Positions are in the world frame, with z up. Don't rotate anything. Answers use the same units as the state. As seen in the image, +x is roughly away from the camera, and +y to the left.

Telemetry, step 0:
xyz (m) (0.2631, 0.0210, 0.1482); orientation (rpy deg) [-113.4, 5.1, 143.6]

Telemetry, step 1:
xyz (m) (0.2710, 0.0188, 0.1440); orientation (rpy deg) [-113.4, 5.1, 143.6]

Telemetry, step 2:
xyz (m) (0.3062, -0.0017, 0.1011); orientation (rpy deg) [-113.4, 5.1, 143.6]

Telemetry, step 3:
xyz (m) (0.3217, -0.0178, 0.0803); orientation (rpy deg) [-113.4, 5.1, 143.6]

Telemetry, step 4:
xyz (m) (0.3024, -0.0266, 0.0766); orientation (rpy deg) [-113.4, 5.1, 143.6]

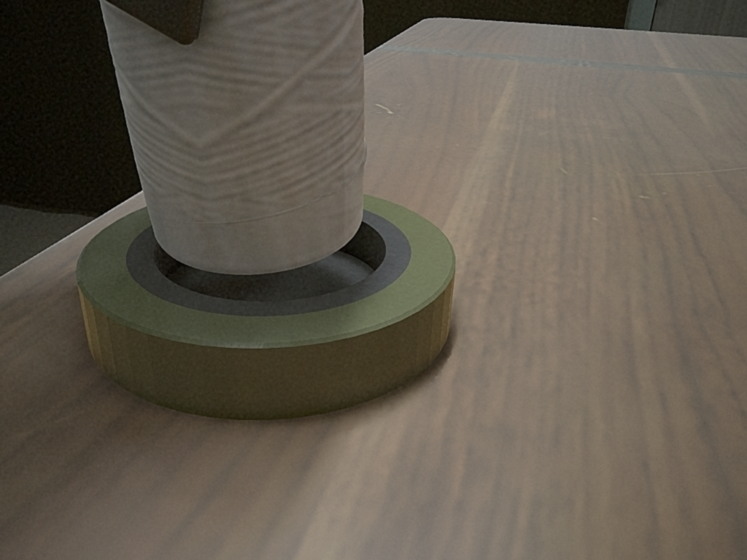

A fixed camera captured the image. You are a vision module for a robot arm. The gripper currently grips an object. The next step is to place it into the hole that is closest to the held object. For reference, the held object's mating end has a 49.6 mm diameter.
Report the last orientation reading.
[-113.4, 5.1, 143.6]
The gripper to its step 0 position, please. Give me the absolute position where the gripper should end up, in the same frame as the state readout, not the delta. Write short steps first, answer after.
Now at (0.3024, -0.0266, 0.0766)
Move by (-0.0393, 0.0476, 0.0716)
x: 0.3024 - 0.0393 = 0.2631
y: -0.0266 + 0.0476 = 0.0210
z: 0.0766 + 0.0716 = 0.1482
So: (0.2631, 0.0210, 0.1482)
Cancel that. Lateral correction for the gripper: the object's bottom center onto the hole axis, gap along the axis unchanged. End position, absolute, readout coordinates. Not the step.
(0.3014, -0.0291, 0.0766)
